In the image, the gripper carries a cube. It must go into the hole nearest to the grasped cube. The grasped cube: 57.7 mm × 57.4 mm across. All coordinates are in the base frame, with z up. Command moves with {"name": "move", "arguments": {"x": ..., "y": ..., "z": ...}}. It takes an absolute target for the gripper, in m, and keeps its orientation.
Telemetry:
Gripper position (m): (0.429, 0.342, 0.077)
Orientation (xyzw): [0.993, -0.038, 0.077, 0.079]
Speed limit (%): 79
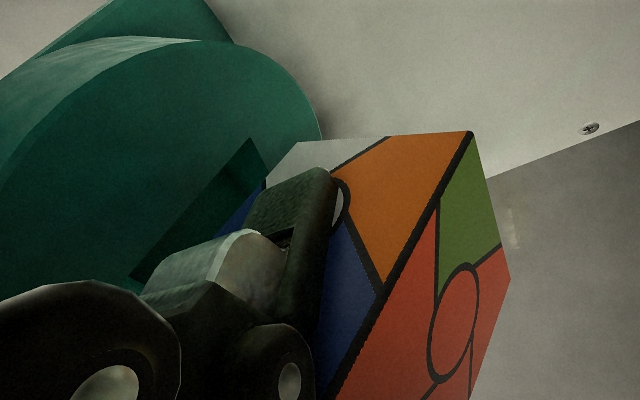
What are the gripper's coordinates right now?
(0.429, 0.342, 0.077)
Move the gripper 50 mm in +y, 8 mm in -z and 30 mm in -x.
{"name": "move", "arguments": {"x": 0.399, "y": 0.392, "z": 0.069}}
